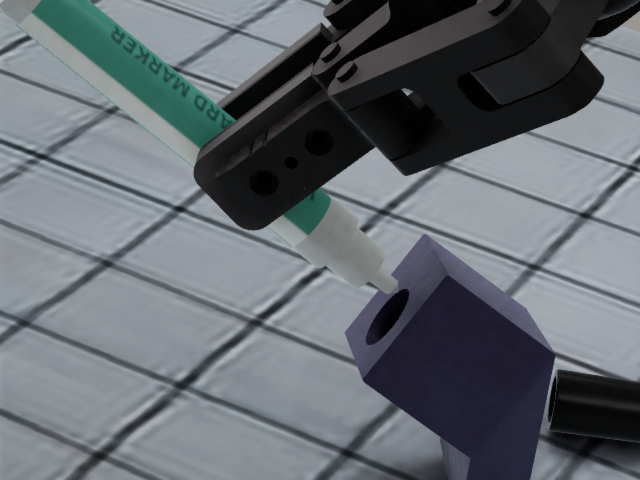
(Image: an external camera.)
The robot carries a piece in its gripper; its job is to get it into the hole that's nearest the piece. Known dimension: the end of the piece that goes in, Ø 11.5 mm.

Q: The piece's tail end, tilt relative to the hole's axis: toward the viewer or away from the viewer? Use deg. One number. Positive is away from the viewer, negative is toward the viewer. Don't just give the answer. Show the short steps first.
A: If it were straight, the piece would be seen about 73° from end-on
It's seen about 72° from end-on
Its tail end leans 73 - 72 = 1° toward the viewer, so its leading end points away from the viewer
Answer: -1

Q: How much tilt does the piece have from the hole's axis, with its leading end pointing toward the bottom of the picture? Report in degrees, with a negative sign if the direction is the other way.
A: 3

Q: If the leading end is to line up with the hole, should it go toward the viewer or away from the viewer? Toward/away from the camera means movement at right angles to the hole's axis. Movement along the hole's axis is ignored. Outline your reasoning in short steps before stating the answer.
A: Leading end at (398, 292), hole at (387, 316)
Gap along the axis ≈ 2.3 mm
Pushed straight in, it lands at (405, 298)
Its miss has a component of 3.9 px toward the viewer
Scale that way ≈ 1.26 px/mm
Offset = 3.9 / 1.26 = 3.1 mm
Answer: away

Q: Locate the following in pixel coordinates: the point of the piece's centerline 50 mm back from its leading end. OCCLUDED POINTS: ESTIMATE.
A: (235, 161)

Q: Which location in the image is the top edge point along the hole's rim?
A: (407, 289)

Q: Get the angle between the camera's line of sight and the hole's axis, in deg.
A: 73°

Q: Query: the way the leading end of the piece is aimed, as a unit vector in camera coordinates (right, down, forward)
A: [0.75, 0.60, 0.27]
